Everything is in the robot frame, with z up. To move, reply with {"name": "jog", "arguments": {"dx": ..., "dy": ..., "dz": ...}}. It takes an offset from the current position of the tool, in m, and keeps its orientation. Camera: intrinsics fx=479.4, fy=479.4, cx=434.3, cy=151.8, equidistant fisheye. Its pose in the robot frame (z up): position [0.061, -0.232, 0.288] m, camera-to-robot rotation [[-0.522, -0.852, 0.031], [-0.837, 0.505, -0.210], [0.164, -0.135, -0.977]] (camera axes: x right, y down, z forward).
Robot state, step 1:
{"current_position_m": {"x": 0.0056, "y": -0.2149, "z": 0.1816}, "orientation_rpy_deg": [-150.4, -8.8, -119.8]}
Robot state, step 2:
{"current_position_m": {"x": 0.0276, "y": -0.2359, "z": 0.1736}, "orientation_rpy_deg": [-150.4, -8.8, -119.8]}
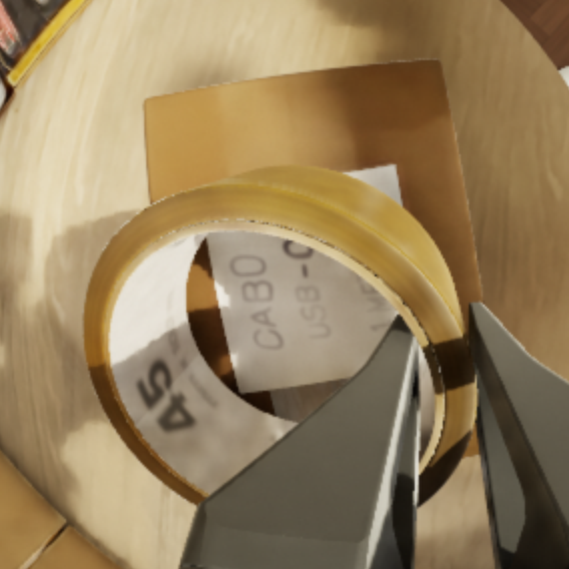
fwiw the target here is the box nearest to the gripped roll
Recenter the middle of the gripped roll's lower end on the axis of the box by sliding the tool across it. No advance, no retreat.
{"name": "jog", "arguments": {"dx": 0.0037, "dy": -0.0064, "dz": 0.0000}}

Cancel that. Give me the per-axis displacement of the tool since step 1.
{"x": 0.0220, "y": -0.0210, "z": -0.0080}

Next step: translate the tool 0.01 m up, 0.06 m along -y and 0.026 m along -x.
{"name": "jog", "arguments": {"dx": -0.0260, "dy": -0.0600, "dz": 0.0100}}
